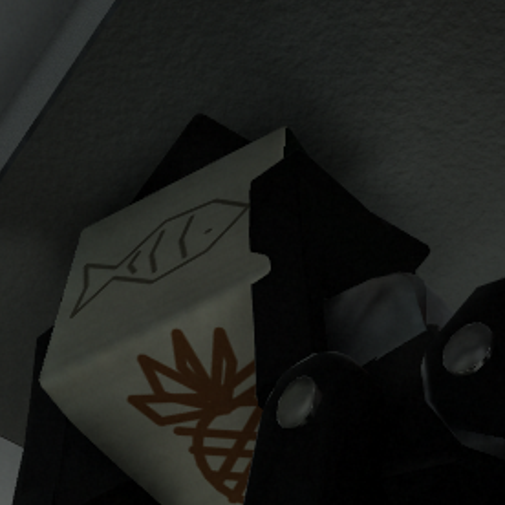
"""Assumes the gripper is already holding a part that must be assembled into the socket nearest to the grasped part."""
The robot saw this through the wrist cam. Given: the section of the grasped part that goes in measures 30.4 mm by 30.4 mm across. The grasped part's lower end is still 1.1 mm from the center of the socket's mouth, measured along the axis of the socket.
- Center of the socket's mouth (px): (242, 277)
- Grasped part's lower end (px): (247, 267)
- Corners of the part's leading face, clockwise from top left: (78, 229), (287, 121), (414, 304), (211, 399)
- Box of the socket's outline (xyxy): [56, 110, 434, 426]
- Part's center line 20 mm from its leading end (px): (234, 365)
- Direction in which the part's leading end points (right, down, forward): [0.06, -0.47, 0.88]
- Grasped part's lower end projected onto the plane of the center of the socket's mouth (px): (248, 262)
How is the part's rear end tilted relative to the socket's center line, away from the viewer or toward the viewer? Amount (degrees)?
1° toward
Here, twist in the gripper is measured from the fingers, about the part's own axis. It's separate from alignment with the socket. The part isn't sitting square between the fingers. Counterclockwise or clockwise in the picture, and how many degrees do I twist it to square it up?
Counterclockwise, 8°
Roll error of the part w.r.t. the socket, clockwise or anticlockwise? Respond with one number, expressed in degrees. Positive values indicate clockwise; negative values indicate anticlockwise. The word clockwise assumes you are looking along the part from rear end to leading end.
+25
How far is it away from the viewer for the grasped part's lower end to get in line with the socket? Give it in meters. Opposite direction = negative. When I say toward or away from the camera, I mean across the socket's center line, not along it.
+0.002
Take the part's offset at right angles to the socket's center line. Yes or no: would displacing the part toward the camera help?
No
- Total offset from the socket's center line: 0.002 m
